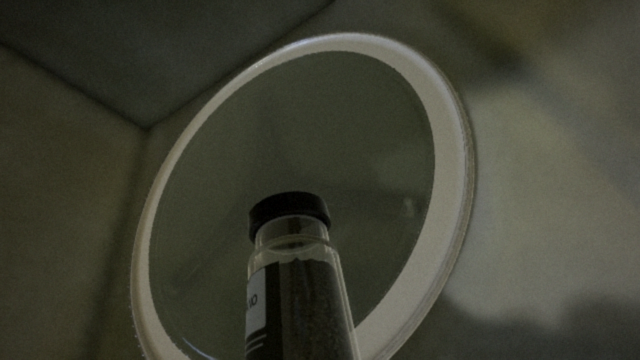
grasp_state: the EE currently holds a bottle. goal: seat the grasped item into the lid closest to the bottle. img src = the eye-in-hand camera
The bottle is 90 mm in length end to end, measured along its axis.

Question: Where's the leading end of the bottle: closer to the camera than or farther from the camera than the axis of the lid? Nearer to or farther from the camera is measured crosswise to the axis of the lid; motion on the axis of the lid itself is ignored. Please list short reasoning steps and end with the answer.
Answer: Leading end at x=292, y=236, lid at x=291, y=232
Gap along the axis ≈ 3.9 mm
Pushed straight in, it lands at x=291, y=230
Its miss has a component of 2.1 px closer to the camera
Scale that way ≈ 0.87 px/mm
Offset = 2.1 / 0.87 = 2.4 mm
Answer: closer
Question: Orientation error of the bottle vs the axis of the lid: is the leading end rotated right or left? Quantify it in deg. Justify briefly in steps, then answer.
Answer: Leading end at x=292, y=236
50 mm back along its center line: x=301, y=343
If it were straight, that would be at x=308, y=344
The difference has a component of 6.9 px left
At about 2.48 px/mm, that's 6.9 / 2.48 = 2.8 mm
Its rear end leans asin(2.8 / 50) = 3° that way, so its leading end points right
Answer: 3 degrees right
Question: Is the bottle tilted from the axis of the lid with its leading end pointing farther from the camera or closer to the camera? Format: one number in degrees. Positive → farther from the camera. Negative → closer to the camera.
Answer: 6
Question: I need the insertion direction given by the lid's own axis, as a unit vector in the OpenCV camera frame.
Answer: [-0.20, -0.77, 0.60]
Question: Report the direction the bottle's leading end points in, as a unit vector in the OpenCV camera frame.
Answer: [-0.15, -0.71, 0.69]
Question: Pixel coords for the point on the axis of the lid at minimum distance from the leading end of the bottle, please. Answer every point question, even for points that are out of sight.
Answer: x=292, y=238
